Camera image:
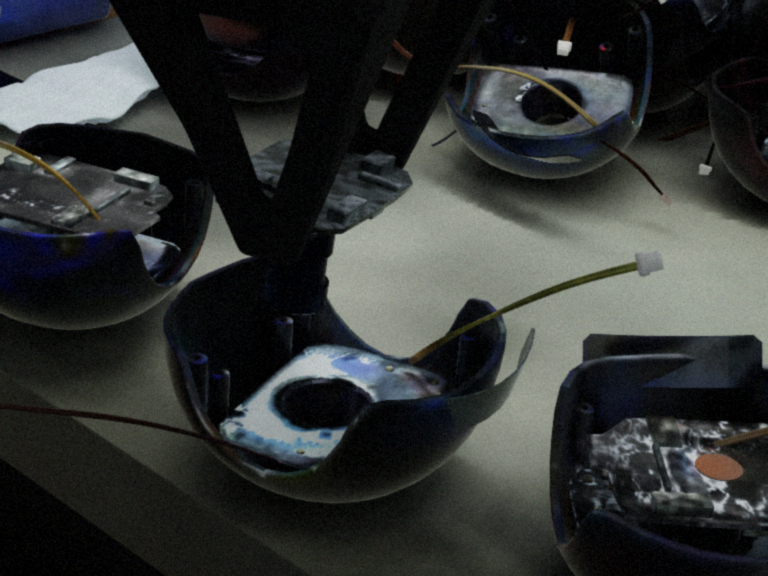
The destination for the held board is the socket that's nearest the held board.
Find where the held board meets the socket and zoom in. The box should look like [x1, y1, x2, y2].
[160, 170, 480, 490]
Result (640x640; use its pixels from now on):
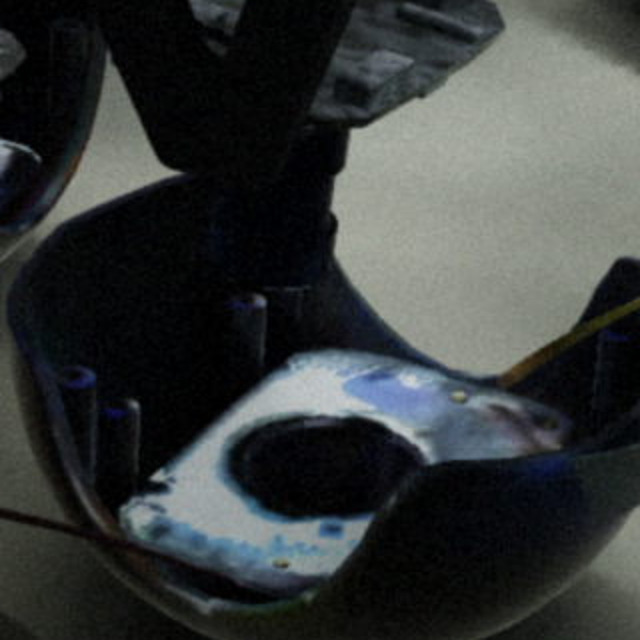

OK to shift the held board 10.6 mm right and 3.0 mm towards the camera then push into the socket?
No. Tilt the held board's top 4° left, pivoting on its lower end. Then make that move, and slide it straight in.
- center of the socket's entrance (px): (337, 464)
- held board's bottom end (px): (268, 261)
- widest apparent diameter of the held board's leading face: 127 px
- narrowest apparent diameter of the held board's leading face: 58 px
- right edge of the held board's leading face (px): (332, 269)
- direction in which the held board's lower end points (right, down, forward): [-0.15, 0.88, 0.45]
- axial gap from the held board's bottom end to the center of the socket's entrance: 27.2 mm
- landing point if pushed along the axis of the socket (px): (256, 446)
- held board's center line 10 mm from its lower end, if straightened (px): (273, 190)
